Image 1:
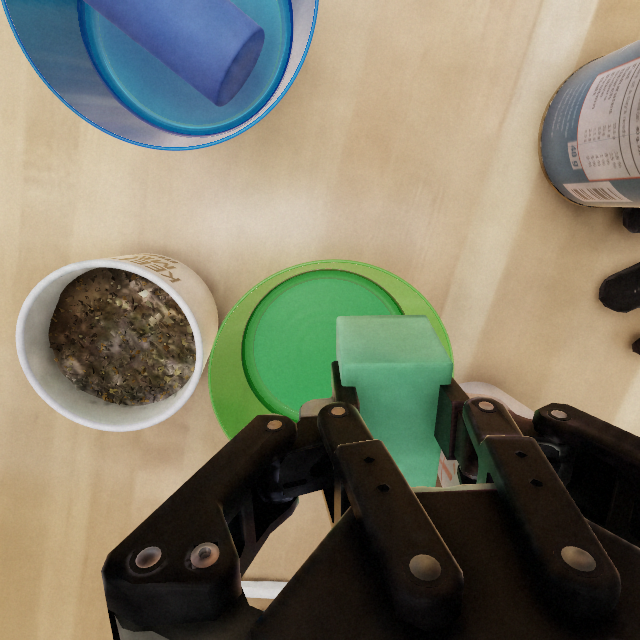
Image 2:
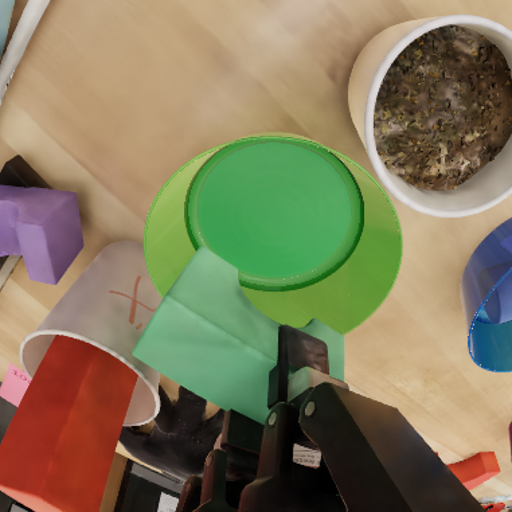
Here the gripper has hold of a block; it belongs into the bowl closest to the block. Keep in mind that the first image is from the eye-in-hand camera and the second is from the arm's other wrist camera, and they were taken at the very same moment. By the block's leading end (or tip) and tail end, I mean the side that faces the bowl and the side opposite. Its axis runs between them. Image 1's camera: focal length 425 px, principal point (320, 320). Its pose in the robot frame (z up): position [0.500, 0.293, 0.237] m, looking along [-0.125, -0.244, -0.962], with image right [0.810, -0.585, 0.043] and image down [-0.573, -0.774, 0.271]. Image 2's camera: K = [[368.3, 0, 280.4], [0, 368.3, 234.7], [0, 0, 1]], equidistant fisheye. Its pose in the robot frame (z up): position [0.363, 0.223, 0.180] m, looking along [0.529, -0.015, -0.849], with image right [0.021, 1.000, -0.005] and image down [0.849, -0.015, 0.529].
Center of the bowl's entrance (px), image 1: (332, 382)
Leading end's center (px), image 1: (377, 389)
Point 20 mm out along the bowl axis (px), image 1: (335, 401)
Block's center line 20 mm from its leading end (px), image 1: (383, 418)
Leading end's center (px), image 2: (254, 319)
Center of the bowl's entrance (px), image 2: (272, 266)
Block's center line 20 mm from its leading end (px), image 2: (244, 349)
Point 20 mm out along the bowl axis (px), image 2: (270, 296)
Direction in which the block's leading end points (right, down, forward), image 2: [0.13, -0.42, 0.90]
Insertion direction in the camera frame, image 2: [0.01, -0.53, 0.85]
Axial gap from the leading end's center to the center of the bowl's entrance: 16.0 mm
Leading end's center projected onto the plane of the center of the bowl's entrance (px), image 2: (256, 295)
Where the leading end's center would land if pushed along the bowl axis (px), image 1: (371, 375)

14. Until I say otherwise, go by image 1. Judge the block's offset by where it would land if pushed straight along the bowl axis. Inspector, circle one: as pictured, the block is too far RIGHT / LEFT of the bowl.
Right

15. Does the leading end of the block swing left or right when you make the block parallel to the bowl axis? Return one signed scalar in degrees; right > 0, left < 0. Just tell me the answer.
-4

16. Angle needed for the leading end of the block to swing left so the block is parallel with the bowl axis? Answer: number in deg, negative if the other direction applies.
4

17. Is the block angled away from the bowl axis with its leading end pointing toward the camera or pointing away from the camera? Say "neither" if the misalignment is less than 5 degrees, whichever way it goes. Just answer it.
Toward

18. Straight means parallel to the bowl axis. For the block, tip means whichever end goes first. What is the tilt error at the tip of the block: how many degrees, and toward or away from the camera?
9° toward the camera

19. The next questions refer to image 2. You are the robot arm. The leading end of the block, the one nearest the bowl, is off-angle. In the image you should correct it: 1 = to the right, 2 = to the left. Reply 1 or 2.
2

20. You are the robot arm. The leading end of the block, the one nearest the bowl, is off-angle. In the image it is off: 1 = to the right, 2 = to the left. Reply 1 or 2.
1

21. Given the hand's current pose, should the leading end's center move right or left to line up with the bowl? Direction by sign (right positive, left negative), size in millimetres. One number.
6.4
